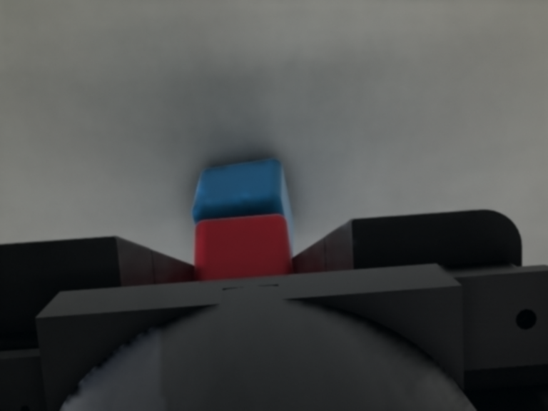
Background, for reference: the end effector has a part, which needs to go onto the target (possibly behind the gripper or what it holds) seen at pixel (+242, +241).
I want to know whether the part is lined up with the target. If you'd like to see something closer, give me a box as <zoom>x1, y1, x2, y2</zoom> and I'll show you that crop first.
<zoom>130, 110, 350, 330</zoom>
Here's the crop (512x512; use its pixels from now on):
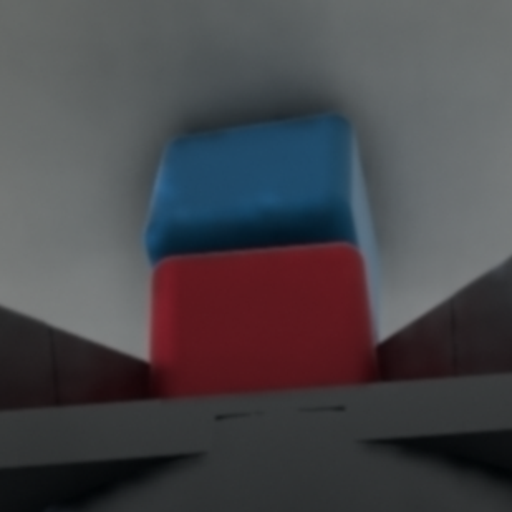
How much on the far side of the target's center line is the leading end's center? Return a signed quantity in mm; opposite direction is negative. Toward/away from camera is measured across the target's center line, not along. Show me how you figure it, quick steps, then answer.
Leading end at (264, 319), target at (262, 305)
Gap along the axis ≈ 5.5 mm
Pushed straight on, it lands at (267, 294)
Its miss has a component of 11.8 px nearer to the camera
Scale that way ≈ 6.58 px/mm
Offset = 11.8 / 6.58 = 1.8 mm
=> -1.8
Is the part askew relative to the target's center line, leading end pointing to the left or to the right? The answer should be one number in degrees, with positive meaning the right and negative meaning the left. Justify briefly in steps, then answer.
Leading end at (264, 319)
10 mm back along its center line: (267, 380)
If it were straight, that would be at (258, 369)
The difference has a component of 9.7 px to the right
At about 8.55 px/mm, that's 9.7 / 8.55 = 1.1 mm
Its rear end leans asin(1.1 / 10) = 6° that way, so its leading end points to the left
=> -6
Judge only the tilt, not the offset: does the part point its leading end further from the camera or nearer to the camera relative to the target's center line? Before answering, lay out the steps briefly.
If it were straight, the part would be seen about 35° from end-on
It's seen about 45° from end-on
Its rear end leans 45 - 35 = 10° further from the camera, so its leading end points nearer to the camera
=> nearer
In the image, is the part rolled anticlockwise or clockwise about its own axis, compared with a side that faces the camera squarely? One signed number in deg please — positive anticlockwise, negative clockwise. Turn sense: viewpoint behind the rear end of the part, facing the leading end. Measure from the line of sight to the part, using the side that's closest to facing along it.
+2
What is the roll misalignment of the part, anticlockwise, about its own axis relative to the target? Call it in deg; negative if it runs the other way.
-8
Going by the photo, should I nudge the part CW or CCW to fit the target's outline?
Nudge it 8° CCW.
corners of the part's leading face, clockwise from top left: (151, 250), (360, 233), (366, 382), (176, 398)
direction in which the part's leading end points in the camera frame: [-0.07, -0.66, 0.74]
